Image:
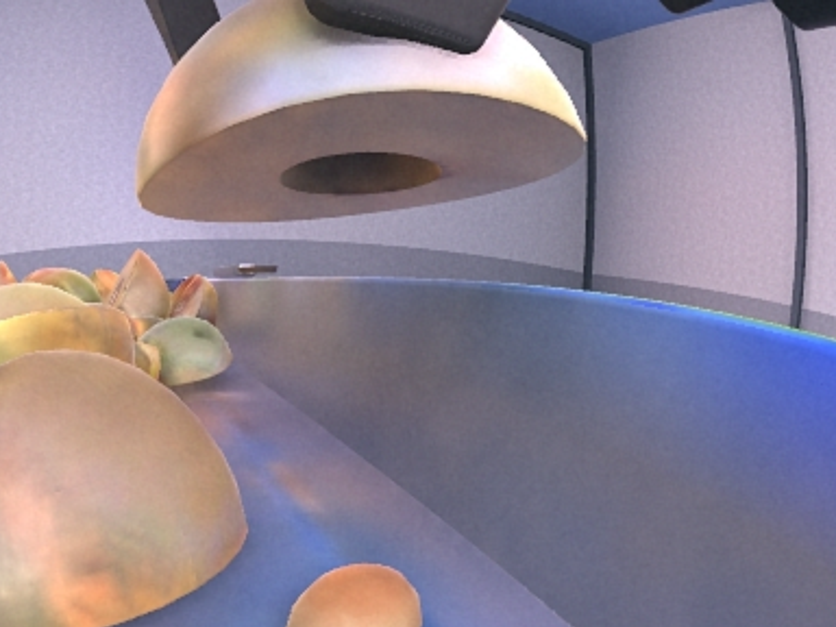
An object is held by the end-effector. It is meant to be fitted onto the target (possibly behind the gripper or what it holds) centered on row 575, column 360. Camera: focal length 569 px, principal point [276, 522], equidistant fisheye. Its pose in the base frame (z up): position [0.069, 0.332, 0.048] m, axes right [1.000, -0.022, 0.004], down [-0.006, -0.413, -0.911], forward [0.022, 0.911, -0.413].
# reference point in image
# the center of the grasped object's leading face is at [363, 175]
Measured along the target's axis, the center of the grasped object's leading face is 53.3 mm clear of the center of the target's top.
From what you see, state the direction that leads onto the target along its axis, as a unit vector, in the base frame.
[0.00, 0.00, -1.00]
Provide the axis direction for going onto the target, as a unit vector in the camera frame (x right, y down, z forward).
[0.00, 0.91, 0.41]
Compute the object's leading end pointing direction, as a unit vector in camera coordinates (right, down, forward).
[0.15, 0.93, 0.32]
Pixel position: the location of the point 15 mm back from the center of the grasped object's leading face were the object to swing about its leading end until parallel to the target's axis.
[362, 70]
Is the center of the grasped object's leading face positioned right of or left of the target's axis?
Left
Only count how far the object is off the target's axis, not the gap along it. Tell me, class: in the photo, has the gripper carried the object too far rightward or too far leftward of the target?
It has carried it too far leftward.
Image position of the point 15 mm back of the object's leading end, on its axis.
[343, 73]
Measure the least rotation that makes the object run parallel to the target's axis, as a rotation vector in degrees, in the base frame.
[5, 9, 0]
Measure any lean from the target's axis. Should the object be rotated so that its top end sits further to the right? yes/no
yes
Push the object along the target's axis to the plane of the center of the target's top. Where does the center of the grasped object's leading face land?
[348, 557]
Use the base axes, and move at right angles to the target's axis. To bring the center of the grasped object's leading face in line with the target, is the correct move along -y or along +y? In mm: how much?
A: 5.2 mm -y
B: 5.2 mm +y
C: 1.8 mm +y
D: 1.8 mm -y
A
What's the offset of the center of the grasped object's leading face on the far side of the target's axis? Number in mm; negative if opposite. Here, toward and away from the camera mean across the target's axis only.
5.0
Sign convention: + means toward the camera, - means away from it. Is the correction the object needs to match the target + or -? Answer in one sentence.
The correction is +.
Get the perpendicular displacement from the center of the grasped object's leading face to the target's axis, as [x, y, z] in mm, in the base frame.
[1.0, -5.2, 0.0]
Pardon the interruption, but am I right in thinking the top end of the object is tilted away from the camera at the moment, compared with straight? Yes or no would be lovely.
Yes
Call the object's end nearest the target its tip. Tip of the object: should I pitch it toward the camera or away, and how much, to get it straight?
Away, 4°
